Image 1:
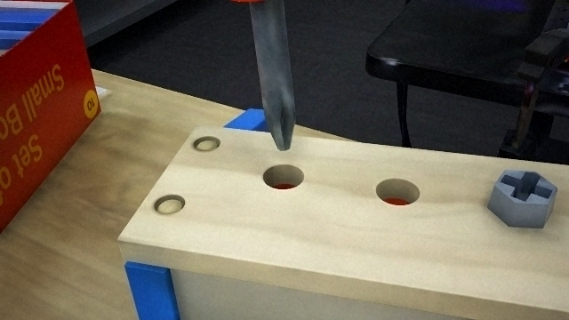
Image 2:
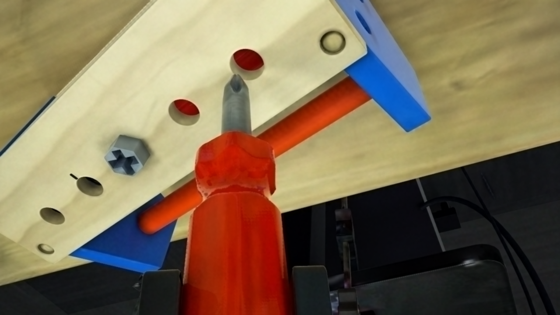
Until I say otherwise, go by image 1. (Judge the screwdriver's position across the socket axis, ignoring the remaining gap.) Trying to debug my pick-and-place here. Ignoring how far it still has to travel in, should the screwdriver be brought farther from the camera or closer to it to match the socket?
Farther
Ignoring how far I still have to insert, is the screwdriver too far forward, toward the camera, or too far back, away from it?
It's too far forward.
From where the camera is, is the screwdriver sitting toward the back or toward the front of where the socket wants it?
front
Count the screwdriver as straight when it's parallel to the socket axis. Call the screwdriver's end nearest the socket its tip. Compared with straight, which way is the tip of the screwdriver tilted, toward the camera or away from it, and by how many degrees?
Toward the camera, 8.2°
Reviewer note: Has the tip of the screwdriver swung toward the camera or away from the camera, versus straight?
The tip has swung 8.2° toward the camera.
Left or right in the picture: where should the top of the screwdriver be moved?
Right
